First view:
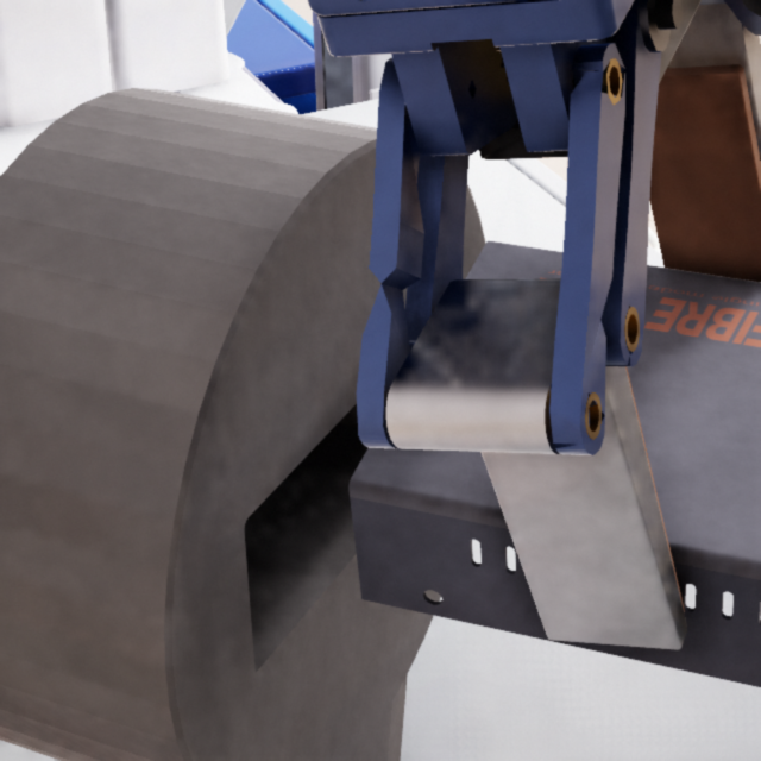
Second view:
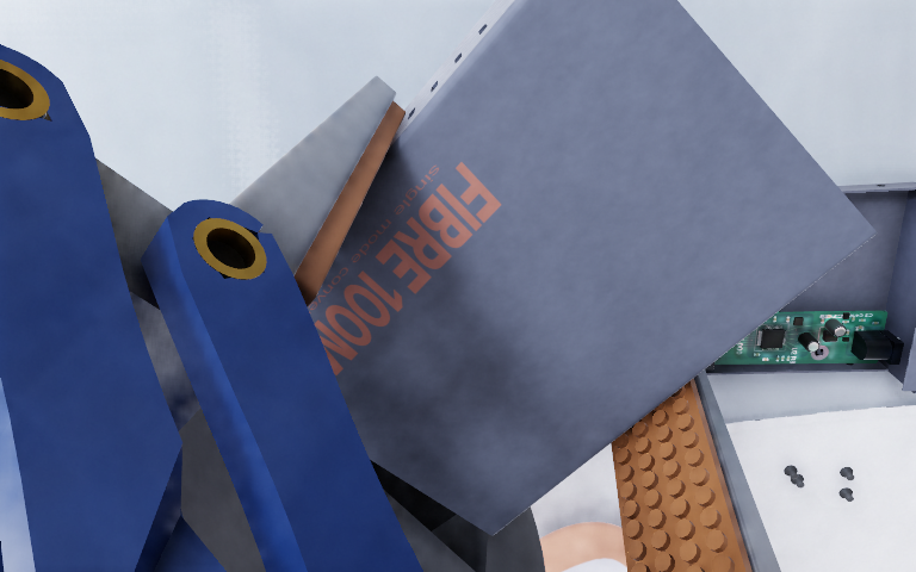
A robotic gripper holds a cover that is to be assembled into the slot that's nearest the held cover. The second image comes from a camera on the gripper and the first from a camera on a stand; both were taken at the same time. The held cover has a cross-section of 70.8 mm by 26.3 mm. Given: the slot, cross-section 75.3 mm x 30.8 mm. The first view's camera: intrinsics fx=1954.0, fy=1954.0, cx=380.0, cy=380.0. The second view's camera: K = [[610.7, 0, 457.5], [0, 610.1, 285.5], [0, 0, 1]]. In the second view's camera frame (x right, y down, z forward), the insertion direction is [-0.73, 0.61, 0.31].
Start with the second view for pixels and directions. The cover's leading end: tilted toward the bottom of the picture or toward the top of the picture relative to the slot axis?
Down

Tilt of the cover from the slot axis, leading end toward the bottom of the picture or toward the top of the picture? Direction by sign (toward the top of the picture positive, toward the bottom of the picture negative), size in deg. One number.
-5

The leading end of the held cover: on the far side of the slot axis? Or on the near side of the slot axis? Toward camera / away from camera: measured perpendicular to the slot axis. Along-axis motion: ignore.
Near side

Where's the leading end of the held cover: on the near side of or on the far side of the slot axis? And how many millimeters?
Near side, 14.5 mm

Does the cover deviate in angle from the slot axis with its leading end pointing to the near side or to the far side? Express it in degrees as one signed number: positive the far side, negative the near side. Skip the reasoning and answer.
2

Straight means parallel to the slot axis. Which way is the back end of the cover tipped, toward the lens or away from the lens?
Toward the lens

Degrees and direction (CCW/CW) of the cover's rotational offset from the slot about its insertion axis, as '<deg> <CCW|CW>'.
8 CCW

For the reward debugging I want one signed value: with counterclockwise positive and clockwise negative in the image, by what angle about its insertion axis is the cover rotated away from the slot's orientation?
8°
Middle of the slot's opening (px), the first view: (354, 482)
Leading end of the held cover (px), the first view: (428, 409)
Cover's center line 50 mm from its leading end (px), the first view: (706, 461)
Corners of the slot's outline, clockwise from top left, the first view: (443, 312), (444, 449), (255, 673), (243, 522)
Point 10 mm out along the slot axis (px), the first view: (405, 495)
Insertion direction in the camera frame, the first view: [-0.89, -0.21, 0.40]
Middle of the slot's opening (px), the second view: (385, 437)
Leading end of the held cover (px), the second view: (372, 414)
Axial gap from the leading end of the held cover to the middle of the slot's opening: 9.9 mm
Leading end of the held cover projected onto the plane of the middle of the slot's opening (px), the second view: (342, 438)
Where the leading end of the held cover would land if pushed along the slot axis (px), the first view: (378, 397)

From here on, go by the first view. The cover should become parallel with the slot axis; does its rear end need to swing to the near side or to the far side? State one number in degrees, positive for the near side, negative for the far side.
4

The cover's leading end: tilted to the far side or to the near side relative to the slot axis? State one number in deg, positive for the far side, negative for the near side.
-4
